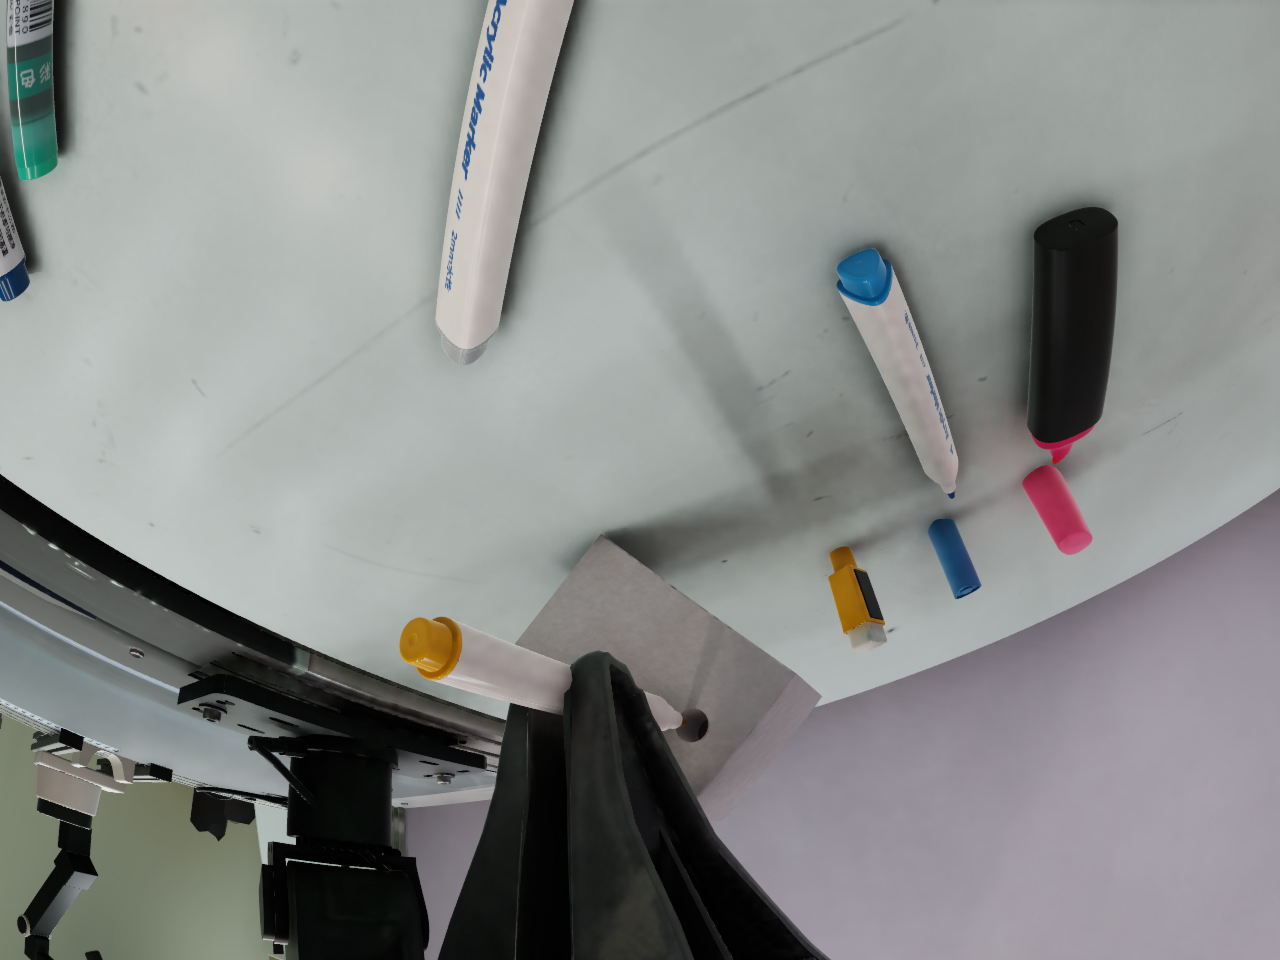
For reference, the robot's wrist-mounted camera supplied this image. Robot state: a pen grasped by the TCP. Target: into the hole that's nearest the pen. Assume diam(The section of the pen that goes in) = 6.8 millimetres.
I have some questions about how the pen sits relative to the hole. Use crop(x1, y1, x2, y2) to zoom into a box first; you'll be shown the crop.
crop(640, 670, 740, 770)
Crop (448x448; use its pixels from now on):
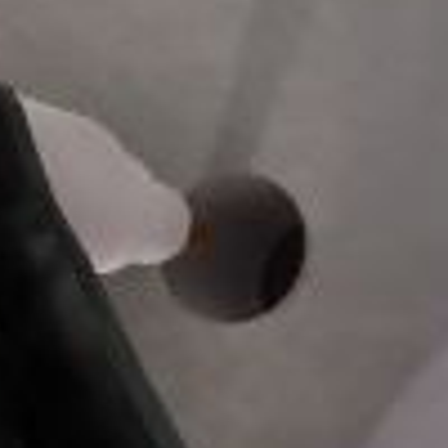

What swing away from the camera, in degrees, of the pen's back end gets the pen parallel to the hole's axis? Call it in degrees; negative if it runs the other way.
2

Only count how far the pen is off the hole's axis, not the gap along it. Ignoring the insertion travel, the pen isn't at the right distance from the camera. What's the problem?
It's too far from the camera.

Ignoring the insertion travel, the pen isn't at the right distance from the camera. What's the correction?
Bring it closer to the camera.

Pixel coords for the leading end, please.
(194, 233)

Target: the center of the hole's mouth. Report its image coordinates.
(232, 247)

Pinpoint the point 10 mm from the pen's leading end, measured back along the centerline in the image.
(118, 214)

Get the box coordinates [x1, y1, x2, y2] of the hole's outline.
[160, 171, 305, 324]

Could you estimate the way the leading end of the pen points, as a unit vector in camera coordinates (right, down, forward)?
[0.47, 0.45, 0.76]

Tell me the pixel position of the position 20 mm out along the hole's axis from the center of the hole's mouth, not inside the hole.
(72, 188)

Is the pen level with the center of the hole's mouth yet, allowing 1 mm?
Yes

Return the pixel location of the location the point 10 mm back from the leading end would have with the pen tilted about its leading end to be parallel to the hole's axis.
(117, 204)

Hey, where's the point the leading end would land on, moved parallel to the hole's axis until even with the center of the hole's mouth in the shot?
(198, 235)

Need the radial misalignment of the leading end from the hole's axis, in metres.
0.002 m
